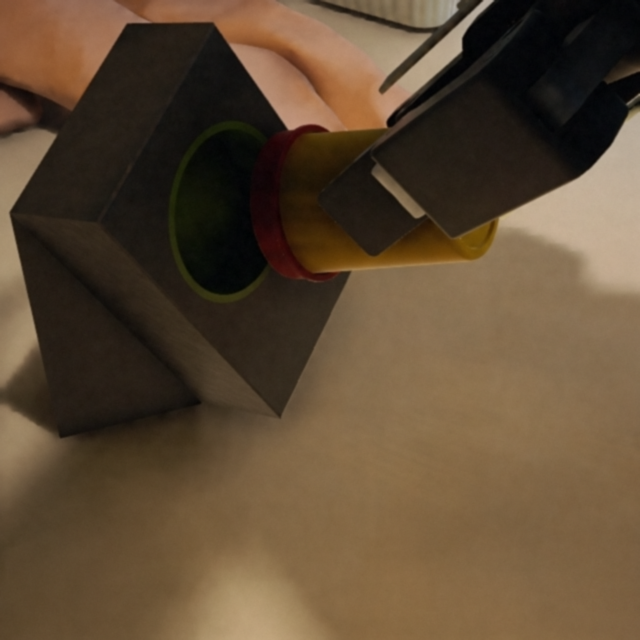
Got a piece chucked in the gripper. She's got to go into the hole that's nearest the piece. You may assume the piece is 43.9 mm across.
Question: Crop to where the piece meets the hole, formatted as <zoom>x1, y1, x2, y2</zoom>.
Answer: <zoom>70, 80, 380, 390</zoom>
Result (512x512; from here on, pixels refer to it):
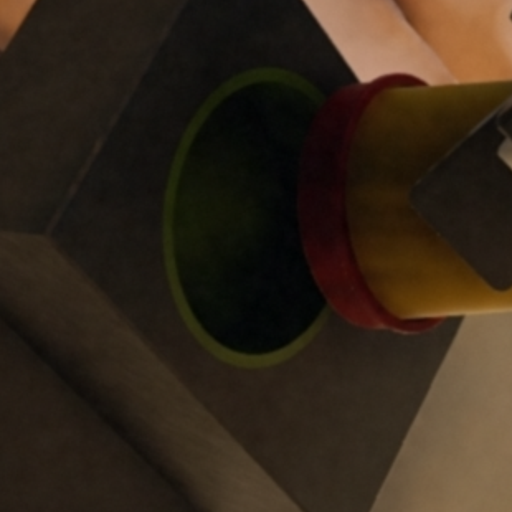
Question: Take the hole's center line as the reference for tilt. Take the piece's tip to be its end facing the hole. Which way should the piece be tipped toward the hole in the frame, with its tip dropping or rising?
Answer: rising
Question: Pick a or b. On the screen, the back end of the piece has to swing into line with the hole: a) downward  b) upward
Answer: a
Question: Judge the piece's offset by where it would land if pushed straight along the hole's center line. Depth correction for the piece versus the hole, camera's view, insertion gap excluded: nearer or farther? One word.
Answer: nearer
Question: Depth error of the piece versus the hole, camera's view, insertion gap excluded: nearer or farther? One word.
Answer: farther
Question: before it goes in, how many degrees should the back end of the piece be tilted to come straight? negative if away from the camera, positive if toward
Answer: +4°
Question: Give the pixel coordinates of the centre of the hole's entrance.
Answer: x=266, y=219
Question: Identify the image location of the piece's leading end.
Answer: x=364, y=206
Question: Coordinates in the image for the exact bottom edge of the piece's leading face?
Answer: x=367, y=328
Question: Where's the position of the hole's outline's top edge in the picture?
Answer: x=278, y=81
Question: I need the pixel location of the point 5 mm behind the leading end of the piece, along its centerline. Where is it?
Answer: x=389, y=204
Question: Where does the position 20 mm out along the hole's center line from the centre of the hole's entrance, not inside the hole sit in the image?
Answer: x=361, y=228
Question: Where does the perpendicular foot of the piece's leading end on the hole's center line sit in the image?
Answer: x=289, y=221
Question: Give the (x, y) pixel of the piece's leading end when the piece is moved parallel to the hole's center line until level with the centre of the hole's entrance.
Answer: x=342, y=204
